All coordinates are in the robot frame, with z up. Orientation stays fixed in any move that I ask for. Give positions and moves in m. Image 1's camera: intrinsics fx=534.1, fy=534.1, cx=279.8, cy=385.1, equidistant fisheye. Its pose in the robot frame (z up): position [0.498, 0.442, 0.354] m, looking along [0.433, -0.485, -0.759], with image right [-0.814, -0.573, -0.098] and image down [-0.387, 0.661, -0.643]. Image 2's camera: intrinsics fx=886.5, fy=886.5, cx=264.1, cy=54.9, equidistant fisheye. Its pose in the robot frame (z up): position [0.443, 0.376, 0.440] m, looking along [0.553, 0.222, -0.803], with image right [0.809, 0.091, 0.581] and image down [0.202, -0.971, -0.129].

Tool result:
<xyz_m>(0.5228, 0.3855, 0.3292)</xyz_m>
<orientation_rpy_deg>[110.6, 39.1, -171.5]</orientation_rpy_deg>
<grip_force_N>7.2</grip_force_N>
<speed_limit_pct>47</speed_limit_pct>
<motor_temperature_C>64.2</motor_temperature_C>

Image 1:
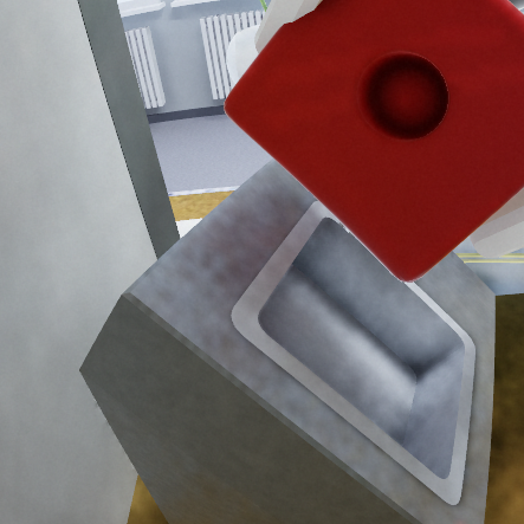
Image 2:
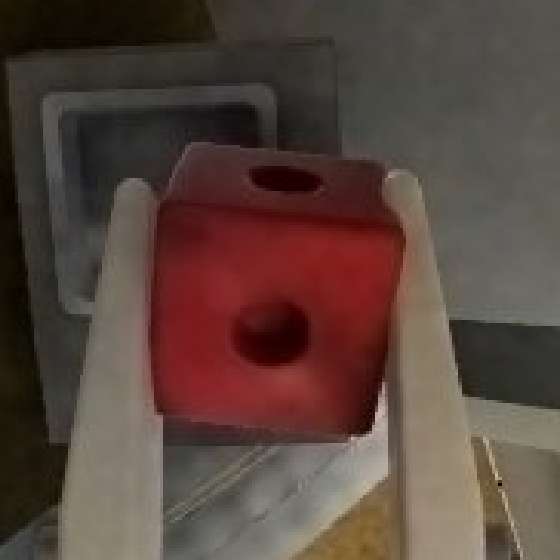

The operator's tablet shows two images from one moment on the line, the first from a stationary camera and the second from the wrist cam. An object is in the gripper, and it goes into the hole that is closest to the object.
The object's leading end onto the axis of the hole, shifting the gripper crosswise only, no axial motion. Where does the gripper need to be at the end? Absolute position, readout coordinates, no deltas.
(0.5048, 0.3862, 0.3161)
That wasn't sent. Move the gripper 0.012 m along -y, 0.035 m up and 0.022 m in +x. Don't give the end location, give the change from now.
(0.0220, -0.0120, 0.0350)
